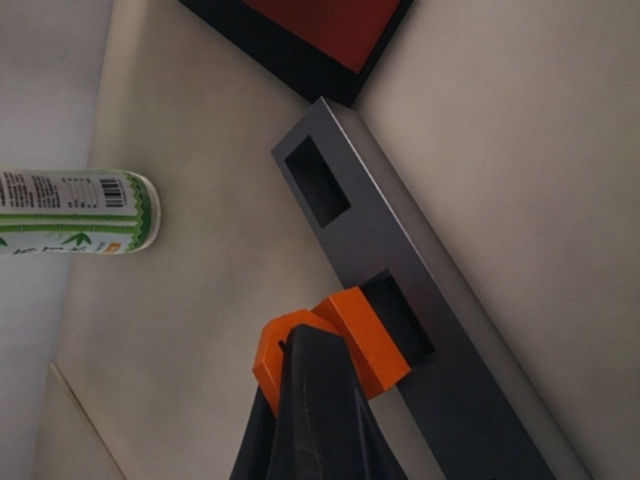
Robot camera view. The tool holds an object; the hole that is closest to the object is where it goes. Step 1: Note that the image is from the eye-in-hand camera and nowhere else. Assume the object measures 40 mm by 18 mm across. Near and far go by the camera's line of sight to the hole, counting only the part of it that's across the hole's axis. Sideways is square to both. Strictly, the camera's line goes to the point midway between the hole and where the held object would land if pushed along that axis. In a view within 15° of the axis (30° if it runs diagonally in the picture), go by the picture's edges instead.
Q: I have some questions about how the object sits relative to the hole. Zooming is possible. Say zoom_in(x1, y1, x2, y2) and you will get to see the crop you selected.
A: zoom_in(240, 190, 490, 440)
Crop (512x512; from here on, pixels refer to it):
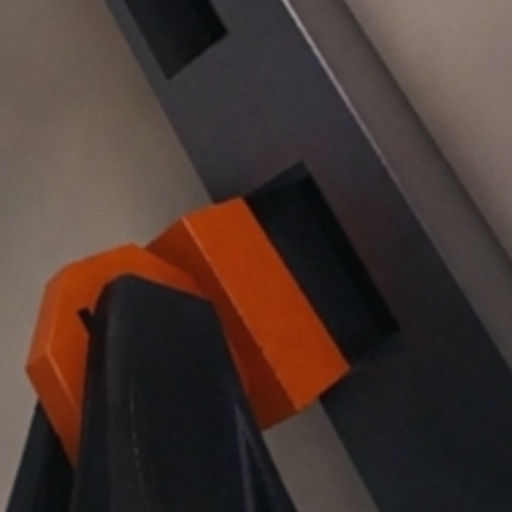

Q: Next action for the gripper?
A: Tilt the object's back end 4 deg nearer to the camera, pivoting on its leading end. Roll it 4 deg clockwise, as seen from its back end. Move the object 13 mm nearer to the camera. Then push it straight in.

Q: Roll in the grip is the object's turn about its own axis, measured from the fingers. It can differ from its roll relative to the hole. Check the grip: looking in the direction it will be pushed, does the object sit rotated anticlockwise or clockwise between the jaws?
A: It sits rotated anticlockwise between the jaws.

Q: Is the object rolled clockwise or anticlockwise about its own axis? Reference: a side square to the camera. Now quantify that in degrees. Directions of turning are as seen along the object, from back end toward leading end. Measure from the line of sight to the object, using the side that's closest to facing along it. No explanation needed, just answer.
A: Anticlockwise, 4 deg

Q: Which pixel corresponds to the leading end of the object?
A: (264, 298)

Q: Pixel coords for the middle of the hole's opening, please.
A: (317, 270)

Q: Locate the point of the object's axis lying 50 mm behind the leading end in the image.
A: (101, 389)

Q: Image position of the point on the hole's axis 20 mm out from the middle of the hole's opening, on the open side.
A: (271, 296)

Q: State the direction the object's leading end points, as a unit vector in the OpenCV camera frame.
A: [0.62, -0.08, 0.78]

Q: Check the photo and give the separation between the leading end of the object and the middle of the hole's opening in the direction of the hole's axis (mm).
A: 2 mm

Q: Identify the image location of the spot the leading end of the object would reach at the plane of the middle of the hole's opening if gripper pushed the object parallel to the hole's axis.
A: (269, 295)

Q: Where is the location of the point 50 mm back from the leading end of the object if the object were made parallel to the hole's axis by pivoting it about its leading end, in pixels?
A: (113, 382)
